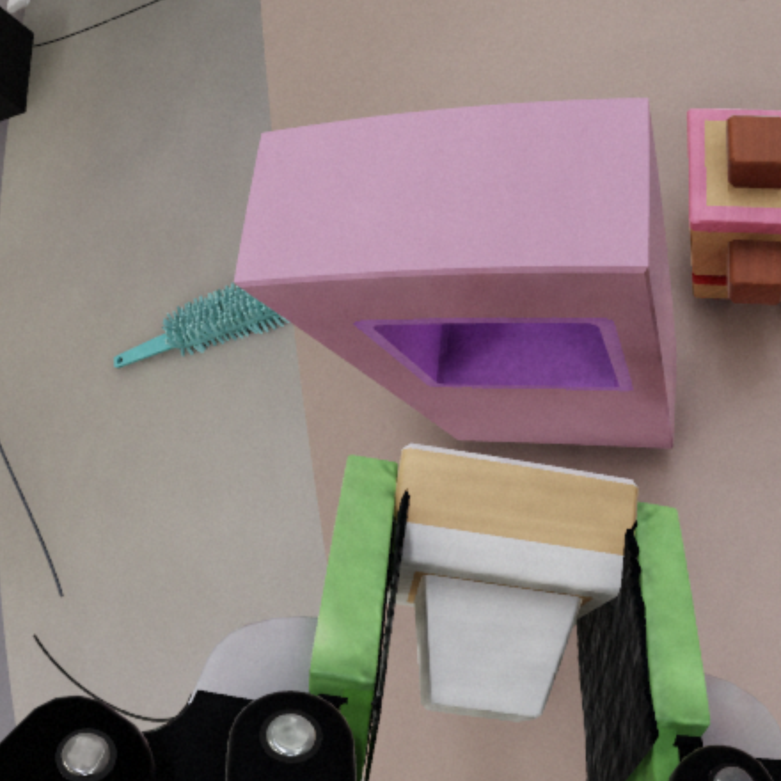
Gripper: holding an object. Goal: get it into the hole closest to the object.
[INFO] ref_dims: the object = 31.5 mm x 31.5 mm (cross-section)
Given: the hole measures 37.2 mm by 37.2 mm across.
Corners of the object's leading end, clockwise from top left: (403, 438), (641, 478), (582, 537), (395, 508)
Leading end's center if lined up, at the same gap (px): (494, 509)
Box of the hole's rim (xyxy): [369, 323, 619, 387]
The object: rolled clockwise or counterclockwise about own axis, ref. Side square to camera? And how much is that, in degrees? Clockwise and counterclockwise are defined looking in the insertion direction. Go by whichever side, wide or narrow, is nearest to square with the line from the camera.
7° clockwise
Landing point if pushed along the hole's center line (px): (518, 318)
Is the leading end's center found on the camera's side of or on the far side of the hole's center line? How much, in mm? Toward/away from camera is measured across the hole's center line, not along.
21 mm to the camera's side
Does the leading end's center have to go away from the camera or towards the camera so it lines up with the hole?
Away
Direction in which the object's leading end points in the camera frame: [0.13, -0.95, 0.27]
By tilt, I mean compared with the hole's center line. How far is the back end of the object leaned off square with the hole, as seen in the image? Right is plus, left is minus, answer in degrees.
-2°
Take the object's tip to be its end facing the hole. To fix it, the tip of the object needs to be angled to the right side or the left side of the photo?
It needs to be angled to the left side.
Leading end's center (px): (505, 494)
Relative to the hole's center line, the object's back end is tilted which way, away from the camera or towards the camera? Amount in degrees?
11° towards
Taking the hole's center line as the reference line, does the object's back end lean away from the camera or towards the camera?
Towards
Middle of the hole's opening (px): (506, 357)
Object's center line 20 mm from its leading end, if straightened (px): (493, 631)
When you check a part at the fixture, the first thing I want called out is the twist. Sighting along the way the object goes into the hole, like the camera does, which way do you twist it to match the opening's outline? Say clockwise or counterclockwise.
counterclockwise
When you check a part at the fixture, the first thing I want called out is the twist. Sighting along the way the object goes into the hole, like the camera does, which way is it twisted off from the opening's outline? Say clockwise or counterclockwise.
clockwise
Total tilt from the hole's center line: 12°
